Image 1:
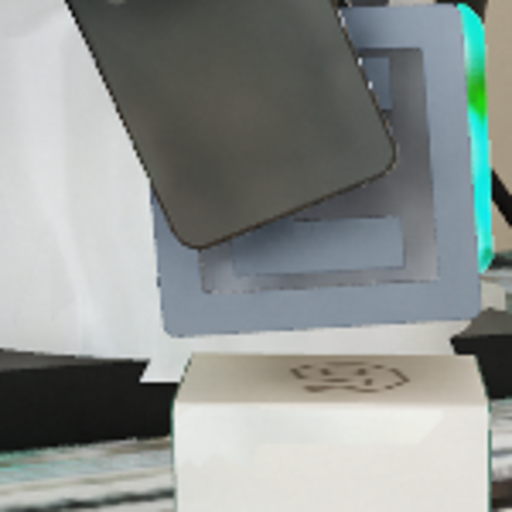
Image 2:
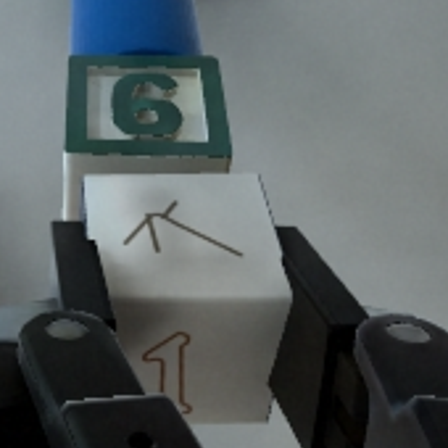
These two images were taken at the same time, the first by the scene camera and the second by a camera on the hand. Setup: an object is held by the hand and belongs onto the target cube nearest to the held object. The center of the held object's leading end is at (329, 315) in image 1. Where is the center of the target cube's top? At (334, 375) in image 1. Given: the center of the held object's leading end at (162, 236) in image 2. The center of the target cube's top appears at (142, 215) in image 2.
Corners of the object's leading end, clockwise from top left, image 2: (80, 172), (258, 169), (235, 294), (75, 296)
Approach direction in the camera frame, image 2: [0.07, -0.67, 0.74]
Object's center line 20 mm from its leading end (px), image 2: (178, 317)
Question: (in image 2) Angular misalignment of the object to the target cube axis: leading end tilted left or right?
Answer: Left
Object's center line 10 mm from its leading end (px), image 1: (321, 218)
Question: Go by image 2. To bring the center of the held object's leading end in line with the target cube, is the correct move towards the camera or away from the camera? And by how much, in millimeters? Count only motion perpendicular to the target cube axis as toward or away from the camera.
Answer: 0.2 mm away
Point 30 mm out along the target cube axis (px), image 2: (149, 347)
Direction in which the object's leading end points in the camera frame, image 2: [0.00, -0.61, 0.80]
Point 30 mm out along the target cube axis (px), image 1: (337, 78)
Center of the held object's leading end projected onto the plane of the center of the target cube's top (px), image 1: (329, 369)
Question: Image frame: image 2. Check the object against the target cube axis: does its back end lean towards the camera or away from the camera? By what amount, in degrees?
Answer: 5° towards
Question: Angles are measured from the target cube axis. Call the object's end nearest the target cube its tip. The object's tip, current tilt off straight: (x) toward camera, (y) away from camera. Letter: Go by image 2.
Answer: y
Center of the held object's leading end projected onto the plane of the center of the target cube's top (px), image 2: (160, 214)
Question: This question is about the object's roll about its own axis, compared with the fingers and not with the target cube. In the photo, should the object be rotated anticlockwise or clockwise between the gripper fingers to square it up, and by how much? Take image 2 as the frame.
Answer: It should be rotated 2° clockwise between the fingers.
